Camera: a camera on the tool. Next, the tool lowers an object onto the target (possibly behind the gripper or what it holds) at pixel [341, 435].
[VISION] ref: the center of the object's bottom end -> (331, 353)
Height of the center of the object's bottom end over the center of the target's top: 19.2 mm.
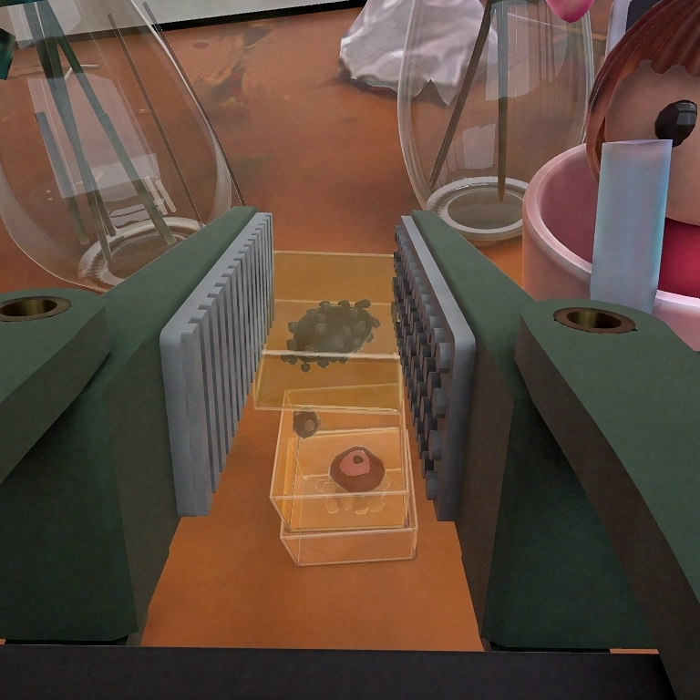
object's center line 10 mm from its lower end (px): (331, 320)
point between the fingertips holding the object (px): (333, 270)
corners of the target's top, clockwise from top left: (283, 388), (403, 381), (410, 493), (267, 499)
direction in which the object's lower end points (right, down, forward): [-0.02, 0.67, 0.74]
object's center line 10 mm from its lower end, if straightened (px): (325, 317)
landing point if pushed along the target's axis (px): (342, 413)

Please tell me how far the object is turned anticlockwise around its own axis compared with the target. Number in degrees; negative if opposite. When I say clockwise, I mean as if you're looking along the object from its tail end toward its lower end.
-1

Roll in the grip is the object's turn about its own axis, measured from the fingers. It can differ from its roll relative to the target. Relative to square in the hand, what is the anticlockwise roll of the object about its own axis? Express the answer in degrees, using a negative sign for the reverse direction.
-1

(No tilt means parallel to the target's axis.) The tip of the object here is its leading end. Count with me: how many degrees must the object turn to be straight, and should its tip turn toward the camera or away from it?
6 degrees, toward the camera.

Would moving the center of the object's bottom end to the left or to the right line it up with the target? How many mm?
left, 1.2 mm

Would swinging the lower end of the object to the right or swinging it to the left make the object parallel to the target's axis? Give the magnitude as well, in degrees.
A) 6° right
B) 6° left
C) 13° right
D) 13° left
A

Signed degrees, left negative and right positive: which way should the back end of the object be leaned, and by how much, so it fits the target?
-6°

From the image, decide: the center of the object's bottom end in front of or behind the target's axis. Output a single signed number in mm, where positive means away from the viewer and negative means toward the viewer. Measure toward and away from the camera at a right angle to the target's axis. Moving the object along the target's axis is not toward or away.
6.7

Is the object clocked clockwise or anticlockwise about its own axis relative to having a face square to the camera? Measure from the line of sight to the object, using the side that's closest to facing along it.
clockwise
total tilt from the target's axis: 9°
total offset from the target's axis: 6.8 mm
